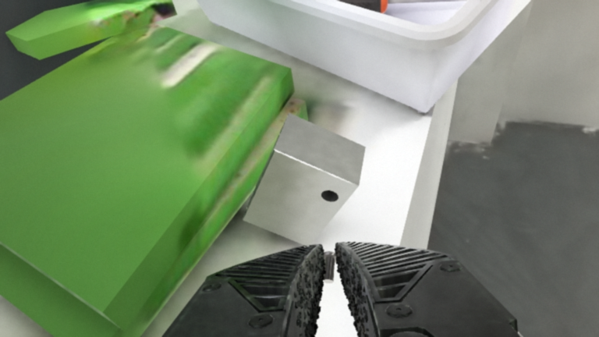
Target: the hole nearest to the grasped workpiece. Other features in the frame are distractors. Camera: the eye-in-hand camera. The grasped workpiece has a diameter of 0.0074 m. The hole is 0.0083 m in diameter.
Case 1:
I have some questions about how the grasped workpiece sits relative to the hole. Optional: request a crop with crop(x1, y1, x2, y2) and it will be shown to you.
crop(250, 100, 450, 300)
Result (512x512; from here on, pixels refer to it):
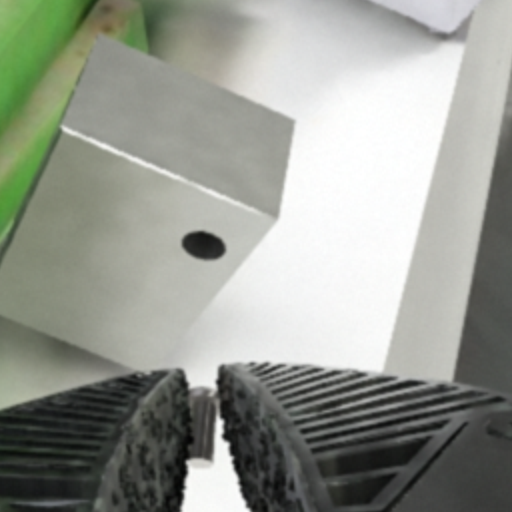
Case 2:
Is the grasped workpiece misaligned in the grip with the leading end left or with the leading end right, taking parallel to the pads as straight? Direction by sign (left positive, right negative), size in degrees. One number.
-8
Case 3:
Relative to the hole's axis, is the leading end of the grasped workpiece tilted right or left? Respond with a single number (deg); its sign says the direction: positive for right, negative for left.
-7
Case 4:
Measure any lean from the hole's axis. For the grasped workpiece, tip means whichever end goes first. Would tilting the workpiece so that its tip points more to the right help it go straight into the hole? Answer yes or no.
yes
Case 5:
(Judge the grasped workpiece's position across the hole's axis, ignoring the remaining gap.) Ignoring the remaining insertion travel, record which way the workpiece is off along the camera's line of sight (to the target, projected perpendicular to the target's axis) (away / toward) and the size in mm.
Toward, 9 mm
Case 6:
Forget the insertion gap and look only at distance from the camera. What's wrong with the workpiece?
Too close to the camera.
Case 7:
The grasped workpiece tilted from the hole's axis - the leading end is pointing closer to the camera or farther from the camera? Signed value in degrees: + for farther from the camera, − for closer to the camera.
-4
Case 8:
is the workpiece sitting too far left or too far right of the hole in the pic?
too far right
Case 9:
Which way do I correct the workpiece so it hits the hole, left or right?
left
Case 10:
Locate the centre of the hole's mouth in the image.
(203, 245)
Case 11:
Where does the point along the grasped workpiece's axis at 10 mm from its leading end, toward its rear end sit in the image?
(200, 457)
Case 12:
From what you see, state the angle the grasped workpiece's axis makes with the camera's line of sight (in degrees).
64°
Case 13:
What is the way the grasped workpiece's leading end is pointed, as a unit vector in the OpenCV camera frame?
[0.11, -0.78, 0.62]
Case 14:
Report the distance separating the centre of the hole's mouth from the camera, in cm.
17.8 cm
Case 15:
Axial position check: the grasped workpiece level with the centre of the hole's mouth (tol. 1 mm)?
no
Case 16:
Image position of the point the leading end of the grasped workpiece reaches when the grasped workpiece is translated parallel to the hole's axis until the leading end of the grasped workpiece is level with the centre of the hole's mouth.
(240, 222)
